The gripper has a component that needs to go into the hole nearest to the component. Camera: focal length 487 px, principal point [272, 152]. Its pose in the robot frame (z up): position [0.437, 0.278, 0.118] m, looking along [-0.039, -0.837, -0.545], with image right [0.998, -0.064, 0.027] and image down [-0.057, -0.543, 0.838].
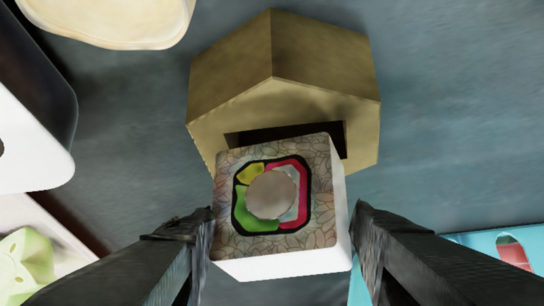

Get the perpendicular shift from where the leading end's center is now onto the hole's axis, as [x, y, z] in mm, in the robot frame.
[2.5, -0.1, 0.0]
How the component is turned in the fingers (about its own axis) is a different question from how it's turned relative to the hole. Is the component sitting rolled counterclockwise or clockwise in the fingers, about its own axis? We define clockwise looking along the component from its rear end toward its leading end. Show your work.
Across its leading end, its midline runs from [228, 167] to [336, 148]
Square in the fingers, that would run from [224, 156] to [337, 158]
So it's rolled about 21° counterclockwise
Answer: Counterclockwise
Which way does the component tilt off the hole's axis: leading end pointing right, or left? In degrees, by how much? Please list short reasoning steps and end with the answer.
Leading end at [280, 157]
30 mm back along its center line: [282, 245]
If it were straight, that would be at [284, 244]
The difference has a component of 2.6 px left
At about 3.41 px/mm, that's 2.6 / 3.41 = 0.8 mm
Its rear end leans asin(0.8 / 30) = 2° that way, so its leading end points right
Answer: 2° right
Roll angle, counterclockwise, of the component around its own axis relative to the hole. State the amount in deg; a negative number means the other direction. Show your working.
Across its leading end, its midline runs from [228, 167] to [336, 148]
Matched to the hole, that would run from [225, 162] to [337, 153]
So it's rolled about 10° counterclockwise
Answer: 10
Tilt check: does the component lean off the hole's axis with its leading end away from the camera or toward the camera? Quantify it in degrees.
2° toward
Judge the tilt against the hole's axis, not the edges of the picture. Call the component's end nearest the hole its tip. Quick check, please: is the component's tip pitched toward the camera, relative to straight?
Yes
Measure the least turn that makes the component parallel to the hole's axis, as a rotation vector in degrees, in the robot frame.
[-2, 1, 0]
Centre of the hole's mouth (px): [288, 146]
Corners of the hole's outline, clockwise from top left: [222, 132], [345, 119], [347, 159], [238, 170]
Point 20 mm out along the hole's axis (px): [291, 200]
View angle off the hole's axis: 56°
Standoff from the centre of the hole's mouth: 4.3 mm
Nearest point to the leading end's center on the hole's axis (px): [288, 157]
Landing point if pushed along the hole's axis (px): [280, 147]
